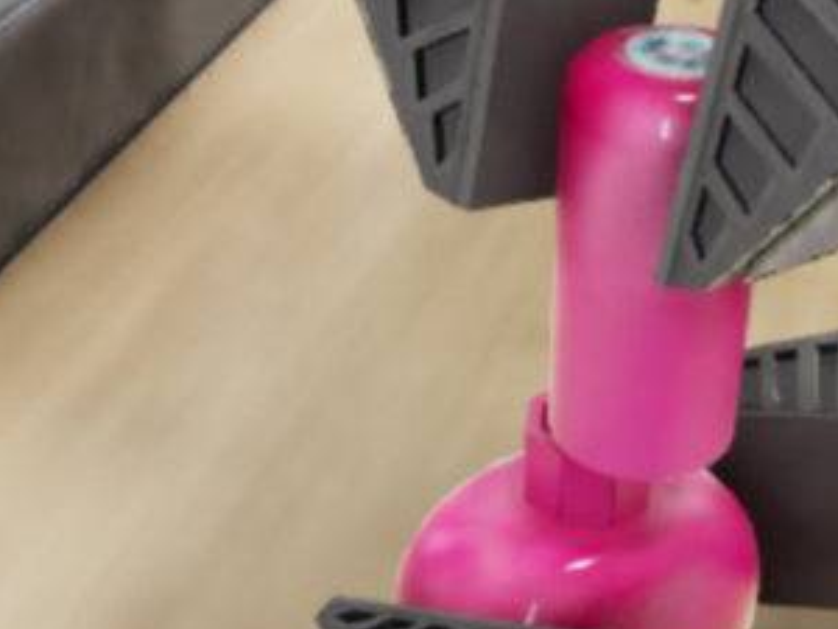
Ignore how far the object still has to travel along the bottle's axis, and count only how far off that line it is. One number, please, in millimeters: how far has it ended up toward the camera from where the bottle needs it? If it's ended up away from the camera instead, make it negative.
+3.2 mm
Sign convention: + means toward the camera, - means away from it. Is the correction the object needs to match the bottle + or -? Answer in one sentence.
The correction is -.
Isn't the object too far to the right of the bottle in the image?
Yes
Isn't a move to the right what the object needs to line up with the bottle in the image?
No
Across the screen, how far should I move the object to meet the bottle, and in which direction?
4.8 mm to the left
